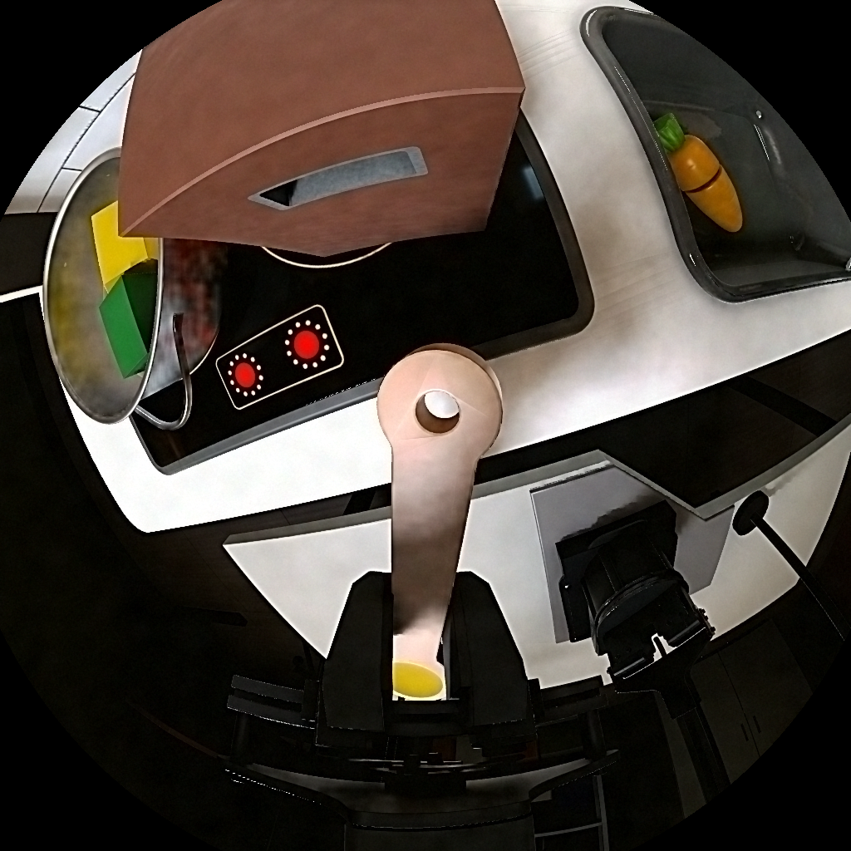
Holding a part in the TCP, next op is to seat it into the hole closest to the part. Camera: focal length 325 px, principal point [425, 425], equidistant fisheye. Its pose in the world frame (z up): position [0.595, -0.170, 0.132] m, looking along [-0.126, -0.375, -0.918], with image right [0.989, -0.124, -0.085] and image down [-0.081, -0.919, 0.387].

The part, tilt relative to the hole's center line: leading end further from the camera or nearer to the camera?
Nearer
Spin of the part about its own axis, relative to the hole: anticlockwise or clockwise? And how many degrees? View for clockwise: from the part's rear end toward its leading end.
Anticlockwise, 5°
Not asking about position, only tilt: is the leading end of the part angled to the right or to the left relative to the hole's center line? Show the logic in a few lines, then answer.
Leading end at [445, 345]
50 mm back along its center line: [426, 554]
If it were straight, that would be at [465, 556]
The difference has a component of 38.0 px to the left
At about 4.08 px/mm, that's 38.0 / 4.08 = 9.3 mm
Its rear end leans asin(9.3 / 50) = 11° that way, so its leading end points to the right
So: Right
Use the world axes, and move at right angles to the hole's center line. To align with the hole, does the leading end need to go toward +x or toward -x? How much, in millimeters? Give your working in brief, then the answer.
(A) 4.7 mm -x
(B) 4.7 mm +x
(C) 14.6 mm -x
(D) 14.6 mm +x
Move to the right ≈ -14.7 mm, along [0.99, 0.00, -0.17]
Move further from the camera ≈ 0.4 mm, along [-0.17, 0.00, -0.99]
x: -14.7 × 0.99 + 0.4 × -0.17 = -14.6 mm
So: C
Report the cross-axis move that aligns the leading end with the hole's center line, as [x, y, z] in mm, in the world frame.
[-14.6, 0.0, 2.1]
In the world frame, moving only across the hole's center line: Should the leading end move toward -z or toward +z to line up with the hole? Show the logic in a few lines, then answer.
Move to the right ≈ -14.7 mm, along [0.99, 0.00, -0.17]
Move further from the camera ≈ 0.4 mm, along [-0.17, 0.00, -0.99]
z: -14.7 × -0.17 + 0.4 × -0.99 = 2.1 mm
So: +z
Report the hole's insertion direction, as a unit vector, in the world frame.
[0.00, 1.00, 0.00]
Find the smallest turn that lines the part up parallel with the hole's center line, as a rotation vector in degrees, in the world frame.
[0, 0, 11]
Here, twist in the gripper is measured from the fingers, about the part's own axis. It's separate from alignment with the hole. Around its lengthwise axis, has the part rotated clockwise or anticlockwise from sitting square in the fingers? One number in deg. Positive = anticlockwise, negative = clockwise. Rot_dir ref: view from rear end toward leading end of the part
14
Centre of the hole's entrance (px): [337, 179]
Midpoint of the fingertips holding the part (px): [419, 591]
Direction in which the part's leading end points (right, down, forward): [0.07, -0.92, -0.39]
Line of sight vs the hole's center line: 67°
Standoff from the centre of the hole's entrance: 33.0 mm
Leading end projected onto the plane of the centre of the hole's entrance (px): [422, 167]
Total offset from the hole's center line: 14.8 mm
